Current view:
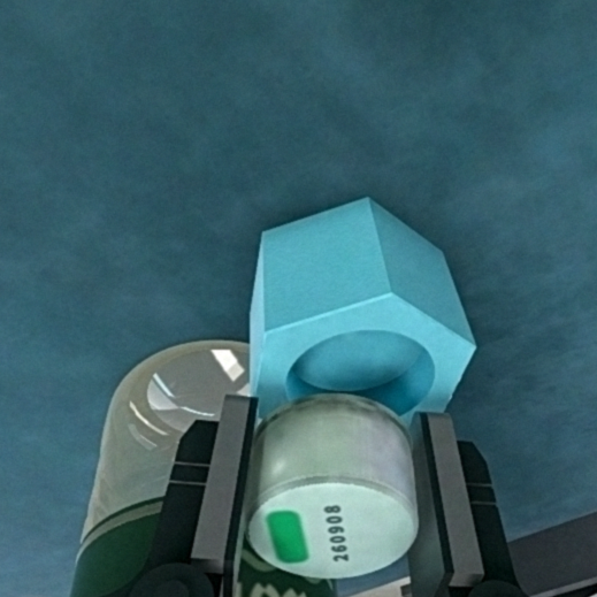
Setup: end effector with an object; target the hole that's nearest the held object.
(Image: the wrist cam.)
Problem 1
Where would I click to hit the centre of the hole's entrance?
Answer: (361, 382)
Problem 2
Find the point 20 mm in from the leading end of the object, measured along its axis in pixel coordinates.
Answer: (331, 534)
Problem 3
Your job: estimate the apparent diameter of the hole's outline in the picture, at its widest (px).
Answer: 151 px
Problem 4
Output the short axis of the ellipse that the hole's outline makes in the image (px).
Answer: 96 px
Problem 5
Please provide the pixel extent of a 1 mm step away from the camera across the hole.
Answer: 2.7
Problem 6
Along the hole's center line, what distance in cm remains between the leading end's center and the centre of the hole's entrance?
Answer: 1.88 cm
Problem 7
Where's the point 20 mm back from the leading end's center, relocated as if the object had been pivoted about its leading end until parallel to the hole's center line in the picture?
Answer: (342, 539)
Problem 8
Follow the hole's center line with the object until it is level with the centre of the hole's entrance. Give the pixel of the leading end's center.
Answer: (324, 380)
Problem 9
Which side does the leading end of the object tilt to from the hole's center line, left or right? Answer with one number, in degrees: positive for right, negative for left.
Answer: 5.2
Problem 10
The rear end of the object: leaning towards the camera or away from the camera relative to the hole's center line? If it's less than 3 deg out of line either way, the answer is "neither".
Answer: towards
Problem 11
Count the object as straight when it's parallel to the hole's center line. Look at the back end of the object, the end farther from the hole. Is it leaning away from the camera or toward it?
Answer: Toward it
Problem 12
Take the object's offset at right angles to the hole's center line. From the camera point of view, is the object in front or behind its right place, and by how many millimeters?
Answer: In front, 2.7 mm
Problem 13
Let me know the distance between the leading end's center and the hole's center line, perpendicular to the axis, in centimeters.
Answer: 0.88 cm
